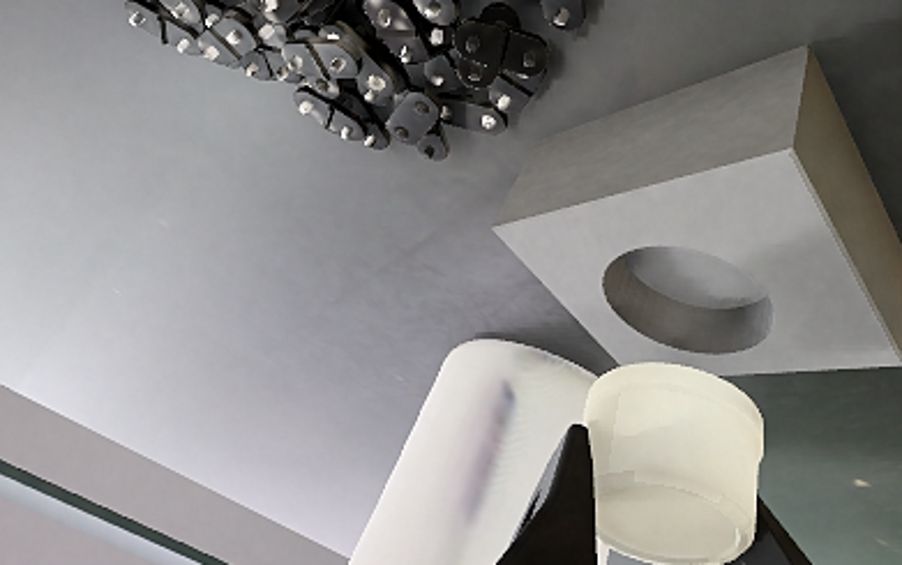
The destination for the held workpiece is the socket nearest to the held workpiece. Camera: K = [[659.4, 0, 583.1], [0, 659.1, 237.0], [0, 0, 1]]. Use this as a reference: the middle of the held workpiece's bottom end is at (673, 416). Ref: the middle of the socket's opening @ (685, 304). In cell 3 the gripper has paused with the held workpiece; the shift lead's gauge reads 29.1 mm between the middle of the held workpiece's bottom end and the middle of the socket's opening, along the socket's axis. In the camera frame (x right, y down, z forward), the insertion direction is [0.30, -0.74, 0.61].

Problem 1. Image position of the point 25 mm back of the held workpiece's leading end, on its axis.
(661, 524)

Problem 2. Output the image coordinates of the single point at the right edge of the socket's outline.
(774, 327)

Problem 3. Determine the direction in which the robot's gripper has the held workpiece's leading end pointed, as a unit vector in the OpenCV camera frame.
[0.19, -0.65, 0.73]

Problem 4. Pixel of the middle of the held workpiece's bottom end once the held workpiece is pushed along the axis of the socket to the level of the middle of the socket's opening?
(698, 312)

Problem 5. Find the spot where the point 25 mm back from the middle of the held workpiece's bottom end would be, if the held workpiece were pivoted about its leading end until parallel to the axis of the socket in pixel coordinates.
(646, 527)

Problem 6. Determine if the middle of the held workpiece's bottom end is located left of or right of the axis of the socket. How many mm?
right, 3.5 mm

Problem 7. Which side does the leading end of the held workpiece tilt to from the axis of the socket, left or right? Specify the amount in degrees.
left, 6.1 degrees

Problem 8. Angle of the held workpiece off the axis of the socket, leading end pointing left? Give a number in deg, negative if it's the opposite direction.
6.1

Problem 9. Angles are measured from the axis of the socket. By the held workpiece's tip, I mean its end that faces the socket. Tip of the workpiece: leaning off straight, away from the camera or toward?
Away

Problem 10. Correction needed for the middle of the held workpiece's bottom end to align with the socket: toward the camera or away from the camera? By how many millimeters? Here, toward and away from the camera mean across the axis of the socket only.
toward, 2.1 mm
